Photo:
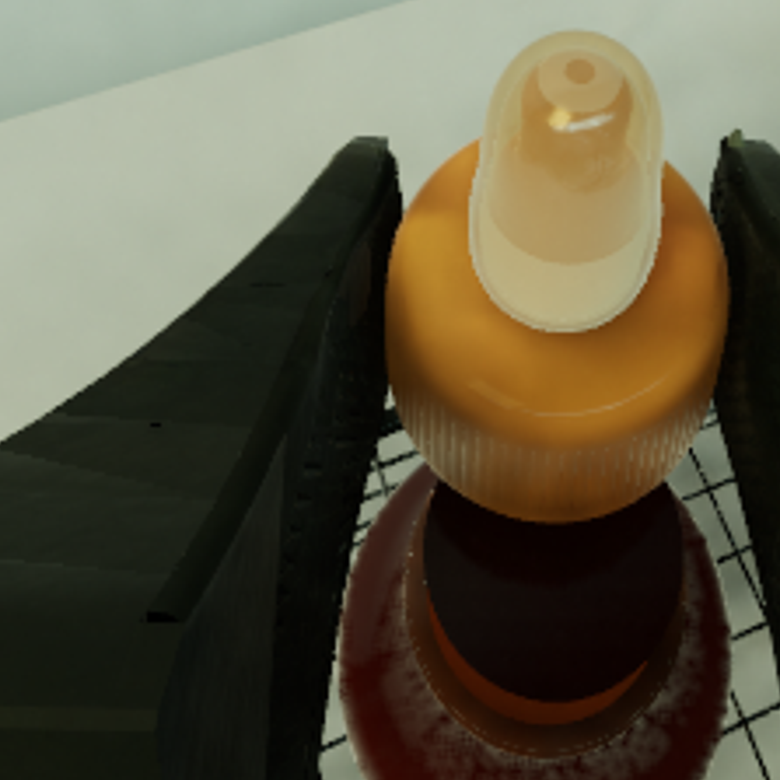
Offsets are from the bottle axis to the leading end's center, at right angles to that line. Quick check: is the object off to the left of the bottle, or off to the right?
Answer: It's off to the left.
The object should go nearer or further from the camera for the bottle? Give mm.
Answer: Nearer, 15.8 mm.
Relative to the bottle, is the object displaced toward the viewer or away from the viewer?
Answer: Away from the viewer
